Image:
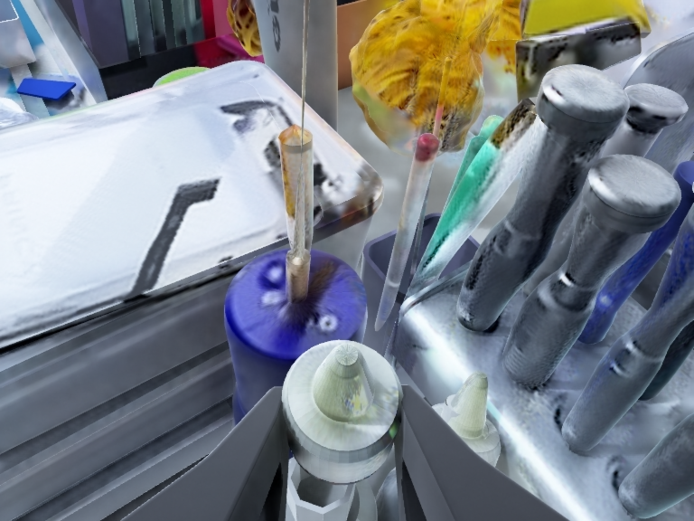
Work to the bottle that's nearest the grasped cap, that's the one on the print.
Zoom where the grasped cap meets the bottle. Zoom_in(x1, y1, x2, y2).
zoom_in(170, 171, 520, 521)
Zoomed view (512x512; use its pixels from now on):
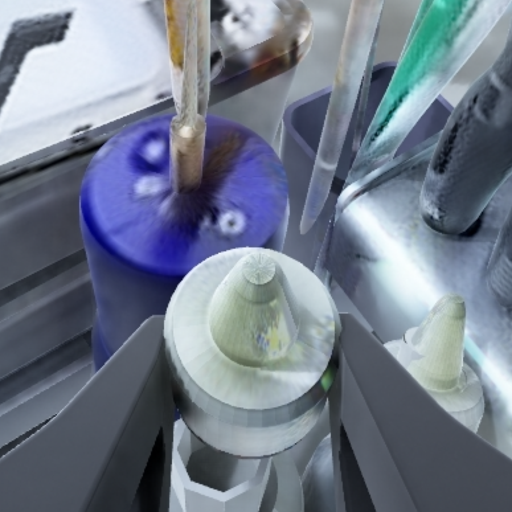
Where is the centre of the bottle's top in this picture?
x=221, y=446
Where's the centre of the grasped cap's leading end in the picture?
x=248, y=377
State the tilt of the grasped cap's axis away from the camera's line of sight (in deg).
17°
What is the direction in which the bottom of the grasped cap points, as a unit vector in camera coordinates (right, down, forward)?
[-0.02, 0.55, 0.83]
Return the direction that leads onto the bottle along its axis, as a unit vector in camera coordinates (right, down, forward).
[-0.04, 0.65, 0.76]
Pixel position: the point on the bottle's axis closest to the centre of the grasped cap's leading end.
x=222, y=371
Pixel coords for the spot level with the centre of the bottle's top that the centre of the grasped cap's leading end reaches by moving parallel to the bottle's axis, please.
x=242, y=452
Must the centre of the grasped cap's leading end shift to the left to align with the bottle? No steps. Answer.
Yes
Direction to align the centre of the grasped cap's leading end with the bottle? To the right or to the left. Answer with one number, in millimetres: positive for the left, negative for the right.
4
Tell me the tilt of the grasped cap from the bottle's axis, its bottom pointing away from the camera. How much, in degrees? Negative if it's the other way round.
7
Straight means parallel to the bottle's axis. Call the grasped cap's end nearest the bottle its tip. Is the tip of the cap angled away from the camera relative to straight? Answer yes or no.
yes
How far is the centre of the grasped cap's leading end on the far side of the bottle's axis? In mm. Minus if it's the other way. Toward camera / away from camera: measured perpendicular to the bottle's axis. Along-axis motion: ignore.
-1
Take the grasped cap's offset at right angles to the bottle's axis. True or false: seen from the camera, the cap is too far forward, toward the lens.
True
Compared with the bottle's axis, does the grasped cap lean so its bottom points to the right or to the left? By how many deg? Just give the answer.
Right, 1°
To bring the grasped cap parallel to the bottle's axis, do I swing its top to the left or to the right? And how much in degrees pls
Right, 1°
